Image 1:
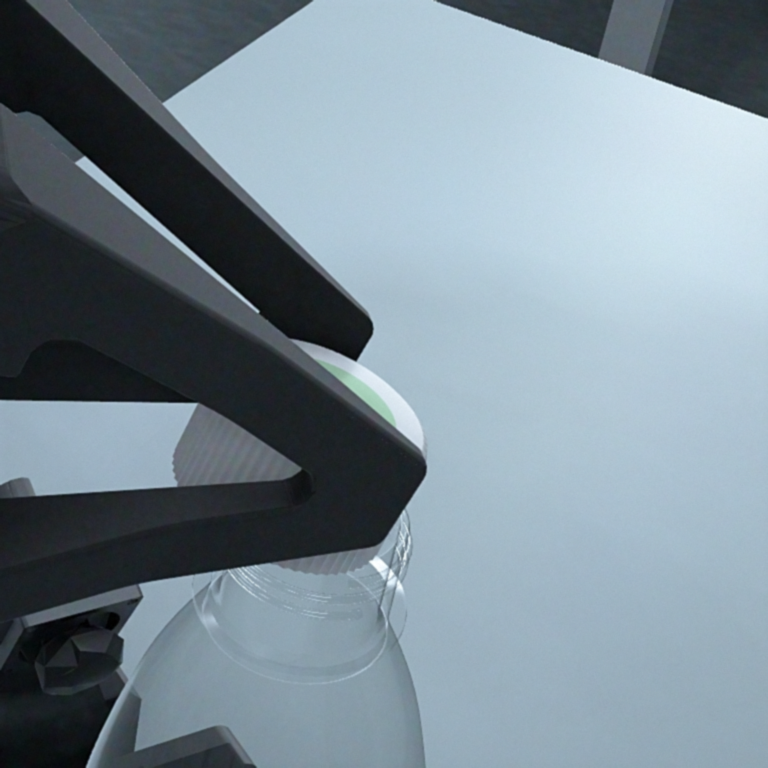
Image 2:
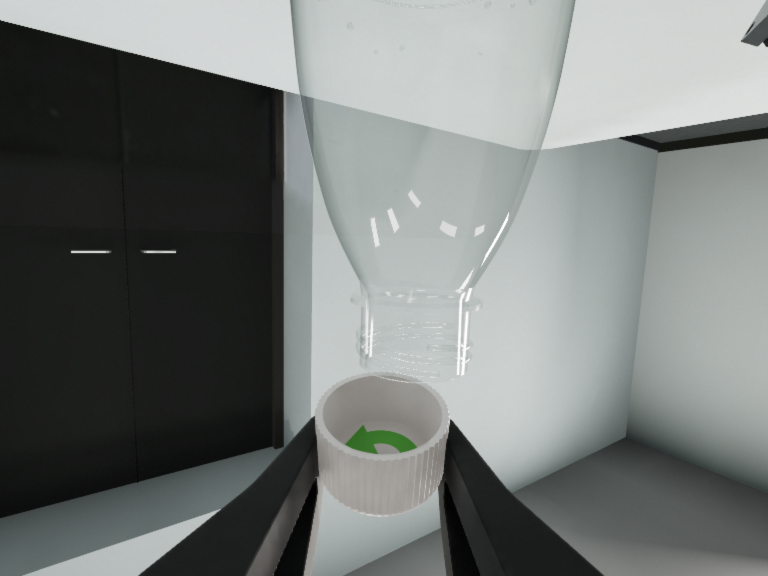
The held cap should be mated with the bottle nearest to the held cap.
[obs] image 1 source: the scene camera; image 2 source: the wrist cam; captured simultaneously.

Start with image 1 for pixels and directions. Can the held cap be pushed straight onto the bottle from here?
No. Swing the held cap's back end 13.8° left and 4.7° towards the camera, pivoting on its leading end. Move the held cap 5.9 mm right and 9.6 mm away from the camera. Then push it straight on.
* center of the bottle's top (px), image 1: (318, 510)
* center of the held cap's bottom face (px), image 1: (278, 497)
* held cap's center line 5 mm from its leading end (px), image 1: (292, 469)
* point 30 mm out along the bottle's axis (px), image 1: (355, 340)
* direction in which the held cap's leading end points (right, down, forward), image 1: [-0.42, 0.78, 0.46]
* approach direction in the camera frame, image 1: [-0.19, 0.81, 0.55]
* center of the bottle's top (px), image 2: (413, 364)
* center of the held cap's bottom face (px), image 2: (382, 409)
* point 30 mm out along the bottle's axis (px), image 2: (408, 474)
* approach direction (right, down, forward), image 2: [0.03, -0.99, -0.13]
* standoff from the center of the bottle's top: 8.4 mm
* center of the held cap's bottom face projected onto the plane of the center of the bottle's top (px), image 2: (383, 375)
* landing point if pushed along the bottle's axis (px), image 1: (269, 543)

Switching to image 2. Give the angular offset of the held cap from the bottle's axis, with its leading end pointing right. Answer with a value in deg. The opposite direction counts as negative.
0.4

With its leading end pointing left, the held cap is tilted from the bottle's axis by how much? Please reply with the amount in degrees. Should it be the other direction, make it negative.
-0.4
